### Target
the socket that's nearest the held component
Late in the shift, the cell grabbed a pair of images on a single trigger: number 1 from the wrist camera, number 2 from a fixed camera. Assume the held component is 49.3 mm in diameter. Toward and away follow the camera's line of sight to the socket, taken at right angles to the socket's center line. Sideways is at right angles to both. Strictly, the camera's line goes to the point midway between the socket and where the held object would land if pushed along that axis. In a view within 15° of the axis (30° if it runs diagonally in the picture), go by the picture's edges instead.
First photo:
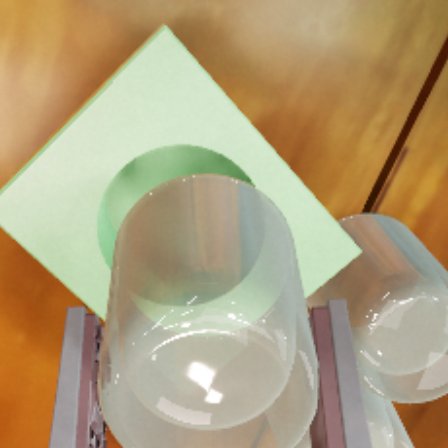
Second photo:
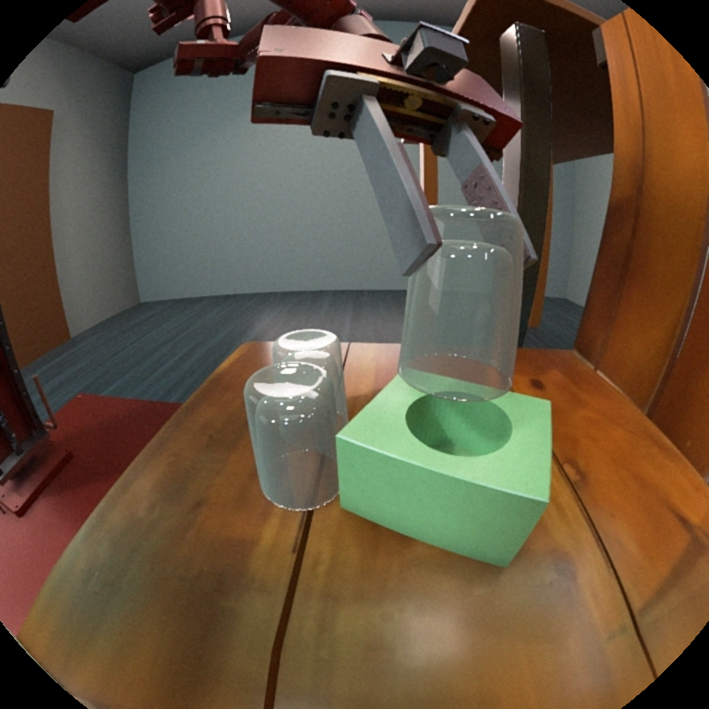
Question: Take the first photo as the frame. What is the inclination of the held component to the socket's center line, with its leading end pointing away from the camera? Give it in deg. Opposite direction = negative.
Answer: -3
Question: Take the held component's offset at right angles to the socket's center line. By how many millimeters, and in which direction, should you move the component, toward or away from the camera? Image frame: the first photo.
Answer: 3 mm toward the camera
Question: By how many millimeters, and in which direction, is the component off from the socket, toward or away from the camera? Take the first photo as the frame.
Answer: 3 mm away from the camera
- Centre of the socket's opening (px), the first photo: (181, 229)
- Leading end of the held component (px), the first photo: (204, 261)
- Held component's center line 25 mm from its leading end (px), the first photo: (205, 302)
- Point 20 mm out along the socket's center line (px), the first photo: (184, 251)
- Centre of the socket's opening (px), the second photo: (459, 419)
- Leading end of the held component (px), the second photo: (455, 374)
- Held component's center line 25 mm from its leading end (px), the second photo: (462, 316)
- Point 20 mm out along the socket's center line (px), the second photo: (466, 381)
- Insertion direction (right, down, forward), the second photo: [0.02, 0.91, 0.41]
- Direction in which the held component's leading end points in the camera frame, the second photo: [-0.02, 0.94, 0.34]
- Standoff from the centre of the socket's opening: 23 mm
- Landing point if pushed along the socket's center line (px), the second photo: (447, 419)
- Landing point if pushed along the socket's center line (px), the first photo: (199, 235)
